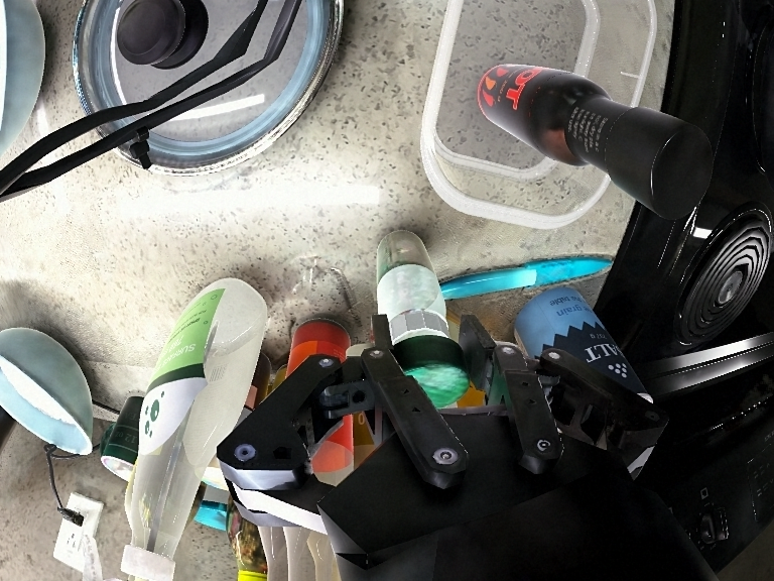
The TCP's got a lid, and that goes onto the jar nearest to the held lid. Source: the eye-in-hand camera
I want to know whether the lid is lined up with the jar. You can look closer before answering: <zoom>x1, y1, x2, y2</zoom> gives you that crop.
<zoom>360, 290, 530, 460</zoom>
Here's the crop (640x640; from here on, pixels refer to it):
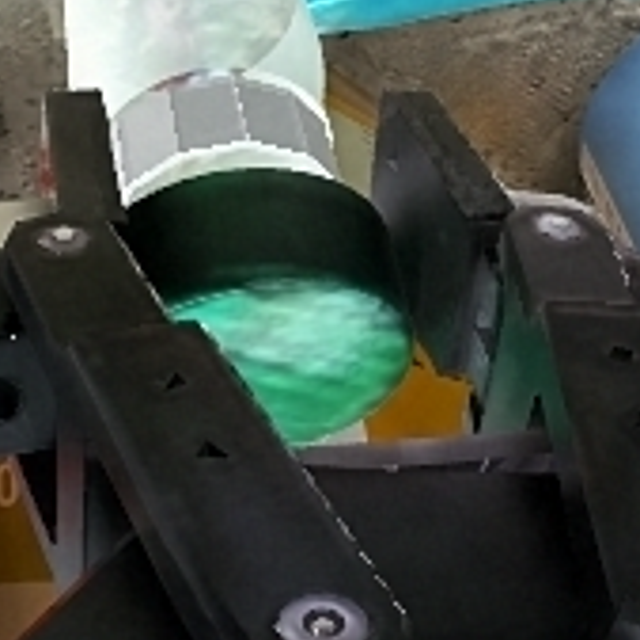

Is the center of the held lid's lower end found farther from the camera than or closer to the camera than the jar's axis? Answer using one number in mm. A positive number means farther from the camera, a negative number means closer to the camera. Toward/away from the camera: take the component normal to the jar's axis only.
-7.8

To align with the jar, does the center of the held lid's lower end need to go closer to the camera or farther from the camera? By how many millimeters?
7.8 mm farther

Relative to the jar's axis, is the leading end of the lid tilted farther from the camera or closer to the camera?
closer
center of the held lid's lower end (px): [237, 269]
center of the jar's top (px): [226, 232]
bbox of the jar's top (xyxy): [101, 141, 347, 312]
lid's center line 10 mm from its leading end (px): [247, 331]
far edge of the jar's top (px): [241, 309]
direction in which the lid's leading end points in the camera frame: [-0.07, -0.65, 0.76]
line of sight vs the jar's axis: 48 degrees
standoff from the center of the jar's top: 13.9 mm
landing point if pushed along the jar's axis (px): [222, 195]
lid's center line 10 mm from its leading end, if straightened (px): [248, 327]
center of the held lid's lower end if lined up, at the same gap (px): [240, 306]
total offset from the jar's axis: 7.8 mm
